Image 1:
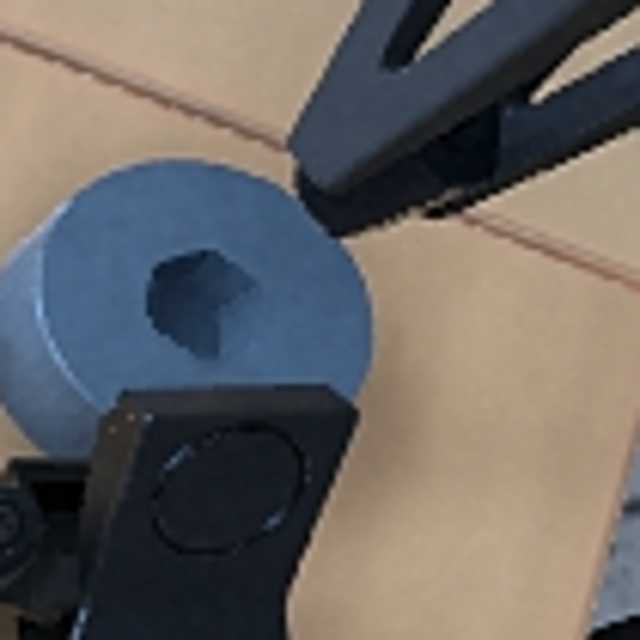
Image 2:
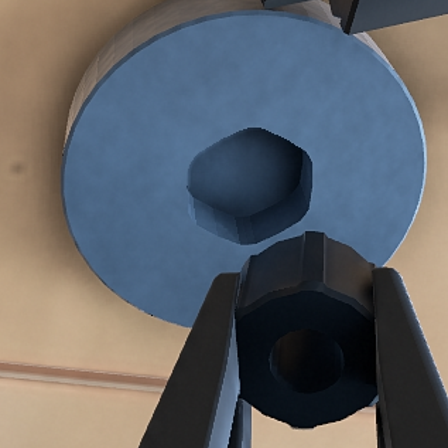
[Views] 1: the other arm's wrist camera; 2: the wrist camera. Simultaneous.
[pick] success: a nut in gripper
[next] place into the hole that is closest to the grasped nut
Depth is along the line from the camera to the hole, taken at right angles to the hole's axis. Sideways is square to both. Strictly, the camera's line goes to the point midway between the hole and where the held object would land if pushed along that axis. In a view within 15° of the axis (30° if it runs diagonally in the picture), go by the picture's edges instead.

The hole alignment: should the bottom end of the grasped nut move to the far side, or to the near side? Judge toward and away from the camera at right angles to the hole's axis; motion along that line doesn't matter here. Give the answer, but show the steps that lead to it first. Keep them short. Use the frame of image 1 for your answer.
Image 1: leading end at [339, 180], hole at [206, 304]
Image 2: leading end at [310, 296], hole at [250, 188]
Let g be the gap along the axis, d the offset away from image 1's camera, and s the offset downward in image 1
s ≈ -3.7 mm
In image 1 it looks 21.9 mm out along the axis: 0.77 g + 0.64 d = 21.9
In image 2 it looks 4.6 mm across the axis (right is positive): -0.82 d - 0.57 s = 4.6
Solving: g = 31.0 mm, d = -3.0 mm
=> far side

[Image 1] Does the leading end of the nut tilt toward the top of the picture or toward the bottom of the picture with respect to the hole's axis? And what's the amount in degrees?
up, 14 deg
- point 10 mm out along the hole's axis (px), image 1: [254, 269]
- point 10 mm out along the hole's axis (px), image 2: [258, 219]
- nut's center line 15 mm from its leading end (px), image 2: [306, 358]
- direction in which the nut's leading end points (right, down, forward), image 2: [0.03, -0.35, 0.94]
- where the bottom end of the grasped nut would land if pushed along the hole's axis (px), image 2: [277, 188]
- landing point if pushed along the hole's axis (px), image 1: [180, 298]
